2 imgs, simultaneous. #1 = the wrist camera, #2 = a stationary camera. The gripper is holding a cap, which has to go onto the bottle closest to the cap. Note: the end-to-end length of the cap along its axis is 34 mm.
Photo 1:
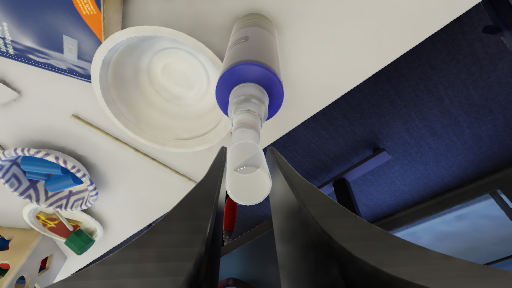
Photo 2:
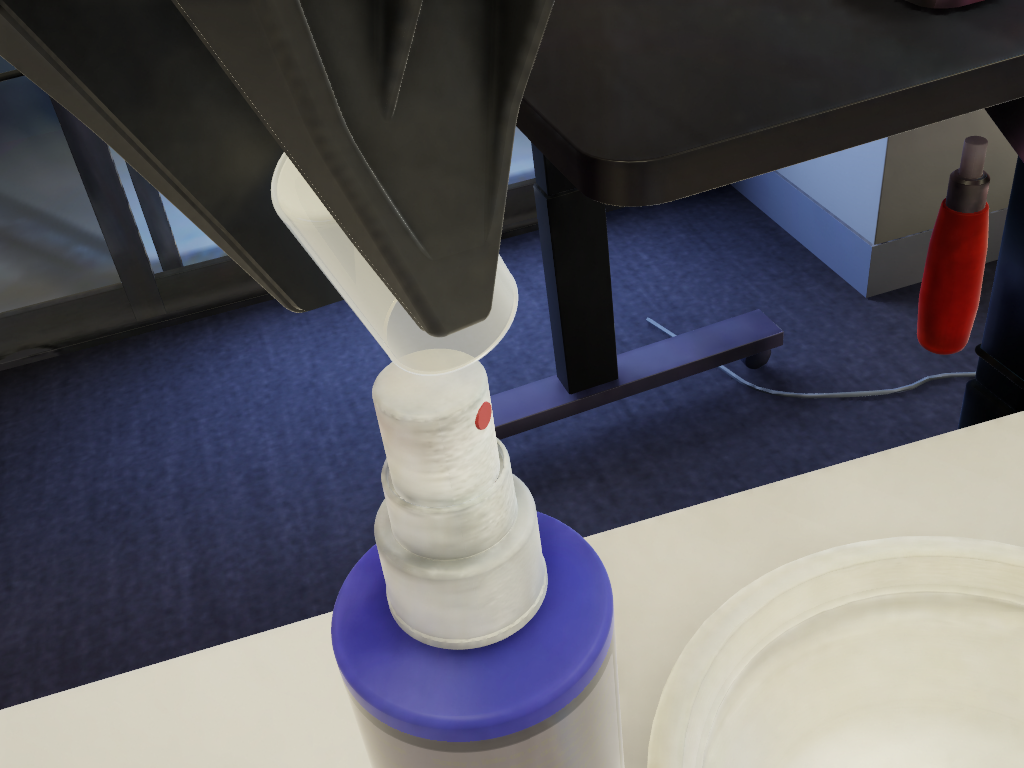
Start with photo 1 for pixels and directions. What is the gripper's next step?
Tilt the cap's back end 4° to the left and 22° away from the viewer, pivoting on its leading end. Move the cap 8.5 mm toward the viewer. Then push it straight on.
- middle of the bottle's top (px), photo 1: (245, 140)
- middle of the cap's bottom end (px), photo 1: (245, 158)
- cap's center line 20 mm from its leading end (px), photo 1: (247, 173)
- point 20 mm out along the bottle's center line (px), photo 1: (243, 164)
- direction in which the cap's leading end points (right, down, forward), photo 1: [-0.08, -0.32, 0.94]
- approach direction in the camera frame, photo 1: [0.02, -0.65, 0.76]
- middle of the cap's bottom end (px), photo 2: (449, 314)
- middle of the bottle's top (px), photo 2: (428, 380)
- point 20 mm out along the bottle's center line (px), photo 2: (405, 264)
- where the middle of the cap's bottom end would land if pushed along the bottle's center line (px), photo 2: (455, 347)
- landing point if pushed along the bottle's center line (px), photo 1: (246, 151)
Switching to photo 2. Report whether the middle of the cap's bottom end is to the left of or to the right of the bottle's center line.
right
